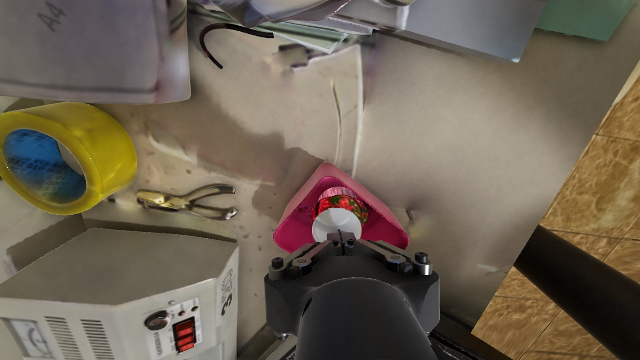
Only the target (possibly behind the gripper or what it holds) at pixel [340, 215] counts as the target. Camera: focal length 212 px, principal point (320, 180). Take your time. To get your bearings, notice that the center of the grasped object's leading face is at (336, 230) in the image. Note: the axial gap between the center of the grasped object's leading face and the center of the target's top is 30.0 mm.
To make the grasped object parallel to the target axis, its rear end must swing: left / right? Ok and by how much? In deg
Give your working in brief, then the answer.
Leading end at (336, 230)
10 mm back along its center line: (337, 234)
If it were straight, that would be at (337, 236)
The difference has a component of 0.1 px left
At about 0.97 px/mm, that's 0.1 / 0.97 = 0.1 mm
Its rear end leans asin(0.1 / 10) = 1° that way, so its leading end points right
Answer: Right, 1°

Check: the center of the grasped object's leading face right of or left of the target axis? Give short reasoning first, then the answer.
Leading end at (336, 230), target at (340, 215)
Gap along the axis ≈ 30.0 mm
Pushed straight on, it lands at (334, 215)
Its miss has a component of 5.6 px left
Scale that way ≈ 0.83 px/mm
Offset = 5.6 / 0.83 = 6.7 mm
Answer: Left
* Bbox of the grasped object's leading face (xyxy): [312, 207, 361, 251]
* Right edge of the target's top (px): (362, 211)
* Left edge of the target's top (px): (318, 218)
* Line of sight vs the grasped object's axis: 28°
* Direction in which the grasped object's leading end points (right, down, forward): [0.02, -0.25, 0.97]
